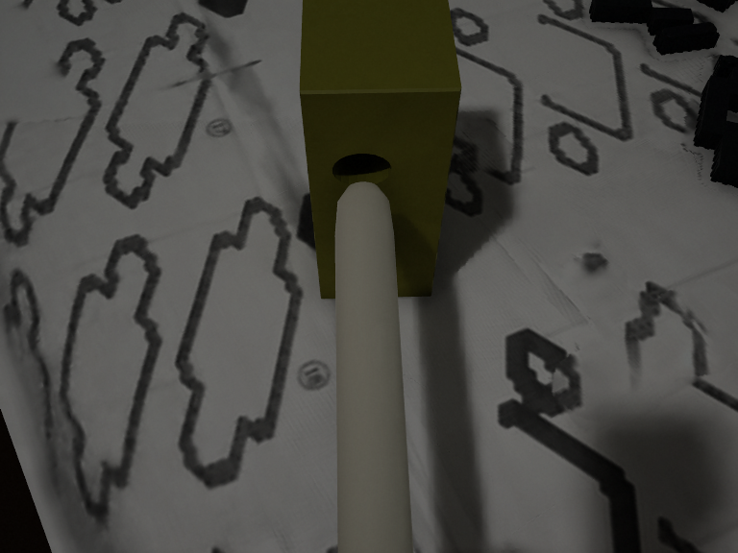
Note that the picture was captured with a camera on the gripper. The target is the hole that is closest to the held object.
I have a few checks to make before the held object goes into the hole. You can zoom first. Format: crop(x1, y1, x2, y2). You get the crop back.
crop(210, 60, 500, 350)
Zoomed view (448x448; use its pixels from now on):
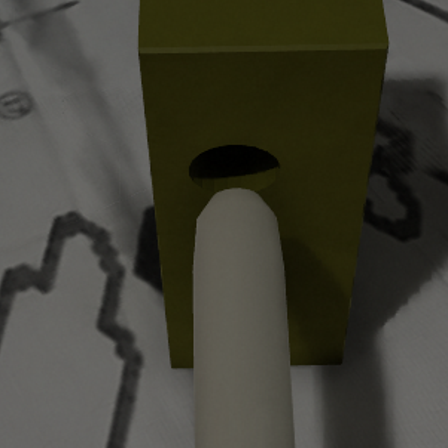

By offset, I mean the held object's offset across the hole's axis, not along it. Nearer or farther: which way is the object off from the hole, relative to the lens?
Nearer

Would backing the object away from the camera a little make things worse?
No
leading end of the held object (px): [236, 200]
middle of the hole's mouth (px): [234, 170]
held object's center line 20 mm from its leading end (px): [240, 314]
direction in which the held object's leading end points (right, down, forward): [-0.03, -0.82, 0.57]
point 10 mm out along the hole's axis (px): [236, 222]
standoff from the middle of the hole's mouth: 8.6 mm
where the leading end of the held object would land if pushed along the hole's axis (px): [234, 155]
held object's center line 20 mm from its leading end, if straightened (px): [240, 315]
